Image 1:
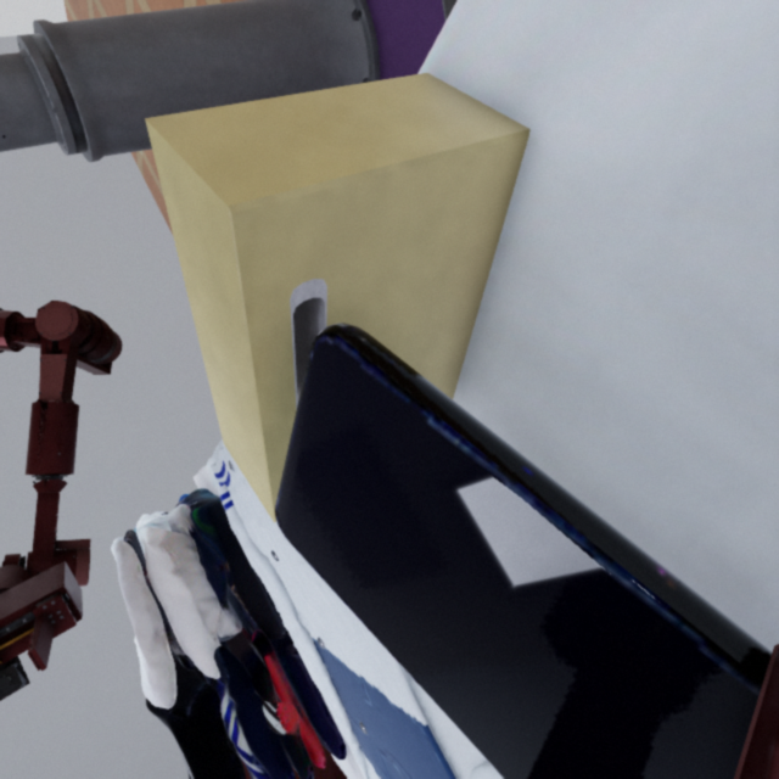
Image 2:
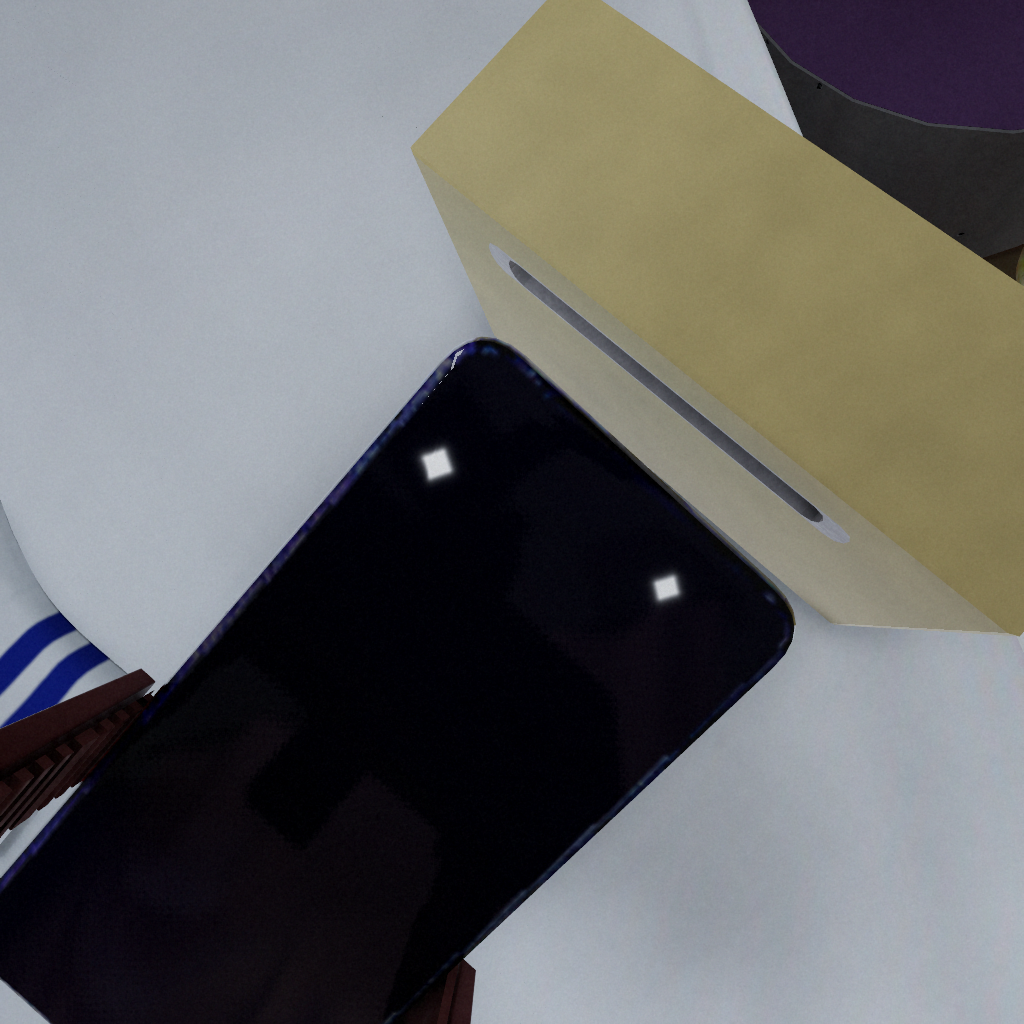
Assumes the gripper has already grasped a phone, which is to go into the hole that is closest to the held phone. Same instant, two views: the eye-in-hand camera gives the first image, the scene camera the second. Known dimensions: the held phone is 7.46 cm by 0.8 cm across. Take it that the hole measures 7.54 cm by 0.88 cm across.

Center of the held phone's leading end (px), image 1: (297, 430)
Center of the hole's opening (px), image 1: (311, 400)
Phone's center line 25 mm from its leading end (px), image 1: (366, 496)
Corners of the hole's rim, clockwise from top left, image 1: (292, 305), (324, 293), (323, 464), (301, 476)
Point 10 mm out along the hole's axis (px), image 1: (329, 423)
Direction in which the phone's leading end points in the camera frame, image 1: [-0.71, -0.59, 0.38]
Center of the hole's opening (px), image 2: (655, 386)
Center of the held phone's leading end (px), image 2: (650, 469)
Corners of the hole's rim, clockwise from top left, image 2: (506, 255), (828, 518), (813, 524), (513, 277)
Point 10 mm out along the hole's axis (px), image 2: (618, 425)
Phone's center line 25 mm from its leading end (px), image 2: (547, 577)
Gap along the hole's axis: 15 mm
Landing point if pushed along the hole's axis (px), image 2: (711, 403)
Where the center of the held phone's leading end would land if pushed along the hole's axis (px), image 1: (269, 392)

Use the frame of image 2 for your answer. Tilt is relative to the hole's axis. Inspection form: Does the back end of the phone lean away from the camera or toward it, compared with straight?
The back end leans 9° away from the camera.

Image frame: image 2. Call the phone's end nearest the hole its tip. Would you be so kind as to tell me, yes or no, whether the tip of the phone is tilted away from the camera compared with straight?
No

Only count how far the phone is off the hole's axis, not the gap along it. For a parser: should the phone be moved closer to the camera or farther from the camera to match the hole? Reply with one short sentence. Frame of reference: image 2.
It should be moved farther from the camera.

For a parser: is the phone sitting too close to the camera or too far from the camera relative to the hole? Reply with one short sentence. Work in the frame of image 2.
It is too close to the camera.

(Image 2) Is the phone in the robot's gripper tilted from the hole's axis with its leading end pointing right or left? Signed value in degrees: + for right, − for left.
1

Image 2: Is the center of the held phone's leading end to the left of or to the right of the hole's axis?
Right

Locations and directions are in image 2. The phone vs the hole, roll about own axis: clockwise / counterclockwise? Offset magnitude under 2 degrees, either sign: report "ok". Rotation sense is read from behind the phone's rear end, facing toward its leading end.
Clockwise

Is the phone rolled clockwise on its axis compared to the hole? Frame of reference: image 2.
Yes
